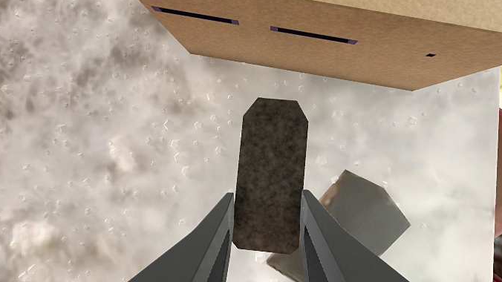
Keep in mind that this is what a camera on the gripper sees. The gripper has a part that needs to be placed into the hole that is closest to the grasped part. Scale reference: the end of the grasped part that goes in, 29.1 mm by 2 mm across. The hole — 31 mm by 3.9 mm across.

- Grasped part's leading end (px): x=277, y=99
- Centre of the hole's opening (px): x=313, y=35
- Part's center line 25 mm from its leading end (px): x=272, y=157
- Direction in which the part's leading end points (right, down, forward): [0.08, -0.98, -0.19]
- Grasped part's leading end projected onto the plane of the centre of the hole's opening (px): x=289, y=28

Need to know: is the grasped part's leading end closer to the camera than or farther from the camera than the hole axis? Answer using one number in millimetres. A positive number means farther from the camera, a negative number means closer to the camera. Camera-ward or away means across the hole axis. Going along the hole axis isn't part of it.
-4

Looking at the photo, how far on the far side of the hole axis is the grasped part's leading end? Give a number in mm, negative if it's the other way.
-4

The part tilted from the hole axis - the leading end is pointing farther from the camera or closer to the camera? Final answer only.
Closer

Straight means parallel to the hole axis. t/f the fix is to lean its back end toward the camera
true

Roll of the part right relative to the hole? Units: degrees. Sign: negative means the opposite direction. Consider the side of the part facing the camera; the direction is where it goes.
-2

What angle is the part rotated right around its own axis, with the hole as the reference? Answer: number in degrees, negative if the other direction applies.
-2

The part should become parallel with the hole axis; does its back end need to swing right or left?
Left

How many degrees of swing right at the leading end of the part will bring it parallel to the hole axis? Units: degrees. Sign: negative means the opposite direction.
+4

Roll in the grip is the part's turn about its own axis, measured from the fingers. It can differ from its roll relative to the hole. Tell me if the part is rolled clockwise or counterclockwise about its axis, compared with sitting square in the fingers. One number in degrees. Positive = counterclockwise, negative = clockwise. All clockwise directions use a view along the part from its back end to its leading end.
+3
